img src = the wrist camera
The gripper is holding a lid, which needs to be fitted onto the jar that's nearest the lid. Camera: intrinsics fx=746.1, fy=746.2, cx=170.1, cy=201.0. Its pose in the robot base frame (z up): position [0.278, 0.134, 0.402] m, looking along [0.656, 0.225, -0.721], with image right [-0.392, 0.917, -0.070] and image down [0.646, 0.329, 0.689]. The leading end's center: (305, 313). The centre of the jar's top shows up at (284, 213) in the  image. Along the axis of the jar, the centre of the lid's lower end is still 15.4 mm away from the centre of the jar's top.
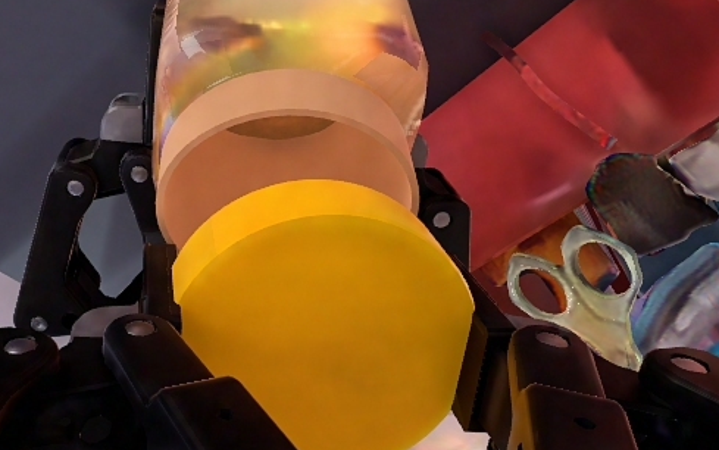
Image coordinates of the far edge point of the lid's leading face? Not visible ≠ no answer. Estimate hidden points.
(319, 427)

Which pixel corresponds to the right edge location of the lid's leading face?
(450, 297)

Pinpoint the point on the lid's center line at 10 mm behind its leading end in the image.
(314, 340)

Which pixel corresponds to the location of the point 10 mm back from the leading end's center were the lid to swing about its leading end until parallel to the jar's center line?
(308, 354)

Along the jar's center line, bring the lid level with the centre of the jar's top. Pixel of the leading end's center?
(301, 257)

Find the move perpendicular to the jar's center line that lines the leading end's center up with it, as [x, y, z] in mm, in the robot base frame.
[-10.2, -9.7, 0.0]

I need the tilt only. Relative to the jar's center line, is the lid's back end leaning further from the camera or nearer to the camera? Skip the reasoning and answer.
nearer

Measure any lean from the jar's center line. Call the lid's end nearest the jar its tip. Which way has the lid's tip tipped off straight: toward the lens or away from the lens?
Away from the lens, by 20°.

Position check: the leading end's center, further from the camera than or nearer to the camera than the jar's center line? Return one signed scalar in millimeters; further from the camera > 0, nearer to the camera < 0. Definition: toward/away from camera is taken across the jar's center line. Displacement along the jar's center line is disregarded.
13.8

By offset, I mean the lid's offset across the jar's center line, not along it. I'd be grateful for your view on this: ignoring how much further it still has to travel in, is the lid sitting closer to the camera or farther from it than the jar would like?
farther

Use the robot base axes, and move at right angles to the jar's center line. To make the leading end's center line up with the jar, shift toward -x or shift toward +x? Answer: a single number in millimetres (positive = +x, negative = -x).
-10.2

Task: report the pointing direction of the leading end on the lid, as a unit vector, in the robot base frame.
[0.36, 0.07, -0.93]

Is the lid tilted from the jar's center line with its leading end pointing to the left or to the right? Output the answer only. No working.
left

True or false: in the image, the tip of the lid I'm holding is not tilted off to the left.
False

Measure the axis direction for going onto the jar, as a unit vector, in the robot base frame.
[0.00, 0.00, -1.00]
